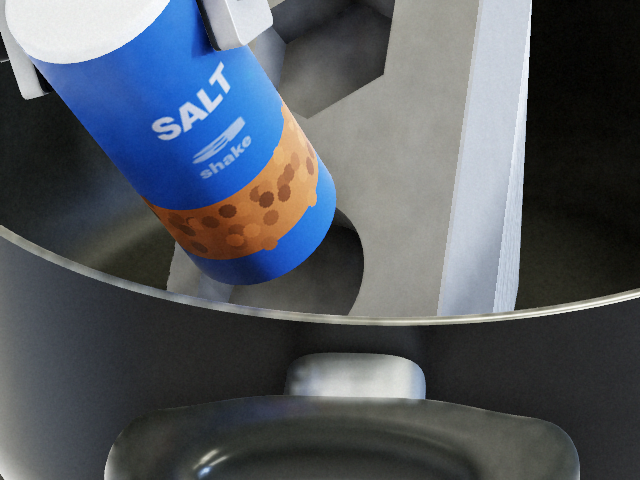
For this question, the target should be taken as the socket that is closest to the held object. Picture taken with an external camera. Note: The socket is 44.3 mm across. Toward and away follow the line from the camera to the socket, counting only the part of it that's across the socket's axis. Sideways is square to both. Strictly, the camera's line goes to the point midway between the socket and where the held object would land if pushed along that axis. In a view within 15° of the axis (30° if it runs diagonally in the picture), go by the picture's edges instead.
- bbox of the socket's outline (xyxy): [197, 196, 364, 364]
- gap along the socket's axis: 13 mm
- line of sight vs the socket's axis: 37°
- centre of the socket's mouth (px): [279, 279]
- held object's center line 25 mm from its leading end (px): [218, 158]
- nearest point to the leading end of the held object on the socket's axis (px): [254, 255]
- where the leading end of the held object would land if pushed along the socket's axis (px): [285, 241]
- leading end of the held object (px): [261, 217]
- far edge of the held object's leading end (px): [218, 176]
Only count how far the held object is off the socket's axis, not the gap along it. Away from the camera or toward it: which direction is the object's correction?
Toward the camera.
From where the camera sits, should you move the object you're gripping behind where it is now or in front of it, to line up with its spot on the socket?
In front
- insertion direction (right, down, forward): [0.41, 0.43, 0.80]
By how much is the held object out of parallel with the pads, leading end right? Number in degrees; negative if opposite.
-1
